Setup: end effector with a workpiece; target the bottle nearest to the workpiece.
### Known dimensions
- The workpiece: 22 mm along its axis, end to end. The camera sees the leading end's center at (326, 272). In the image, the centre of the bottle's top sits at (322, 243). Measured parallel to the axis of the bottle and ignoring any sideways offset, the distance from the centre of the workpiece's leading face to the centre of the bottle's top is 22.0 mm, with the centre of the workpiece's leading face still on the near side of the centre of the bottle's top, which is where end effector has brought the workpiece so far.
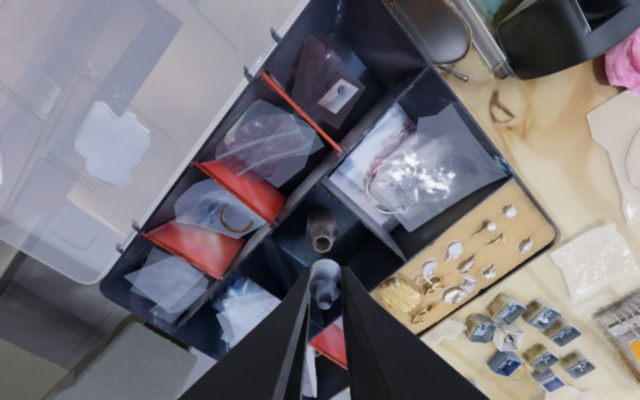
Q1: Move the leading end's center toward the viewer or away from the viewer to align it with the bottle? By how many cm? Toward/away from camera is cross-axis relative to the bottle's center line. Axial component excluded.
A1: 0.40 cm toward
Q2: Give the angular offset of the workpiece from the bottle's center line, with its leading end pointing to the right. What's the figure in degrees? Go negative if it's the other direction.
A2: 3.6
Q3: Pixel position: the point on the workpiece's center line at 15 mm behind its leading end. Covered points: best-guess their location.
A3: (325, 293)
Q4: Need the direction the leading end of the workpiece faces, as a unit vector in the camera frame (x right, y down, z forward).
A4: [0.05, -0.31, 0.95]
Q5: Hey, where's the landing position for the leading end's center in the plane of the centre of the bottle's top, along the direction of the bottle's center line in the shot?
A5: (324, 249)
